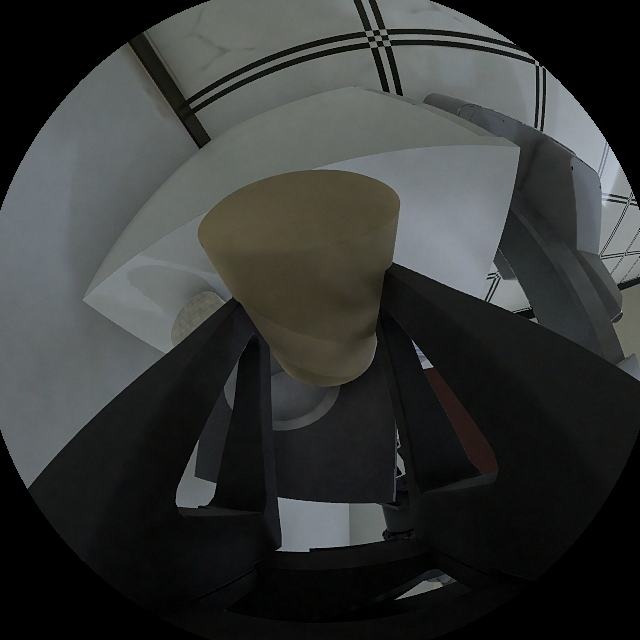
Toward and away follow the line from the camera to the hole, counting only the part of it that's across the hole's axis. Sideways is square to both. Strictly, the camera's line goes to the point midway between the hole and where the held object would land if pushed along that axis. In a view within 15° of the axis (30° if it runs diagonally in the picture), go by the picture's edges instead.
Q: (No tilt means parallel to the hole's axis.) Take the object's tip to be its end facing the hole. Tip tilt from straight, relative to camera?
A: 2° toward the camera.
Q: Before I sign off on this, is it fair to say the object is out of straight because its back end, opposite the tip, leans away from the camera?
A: Yes
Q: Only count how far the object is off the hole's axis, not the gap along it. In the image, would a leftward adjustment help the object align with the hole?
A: Yes
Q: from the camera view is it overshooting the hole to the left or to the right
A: to the right
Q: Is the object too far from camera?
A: Yes
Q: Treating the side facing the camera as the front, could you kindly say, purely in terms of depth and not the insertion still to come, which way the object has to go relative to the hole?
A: Toward the front
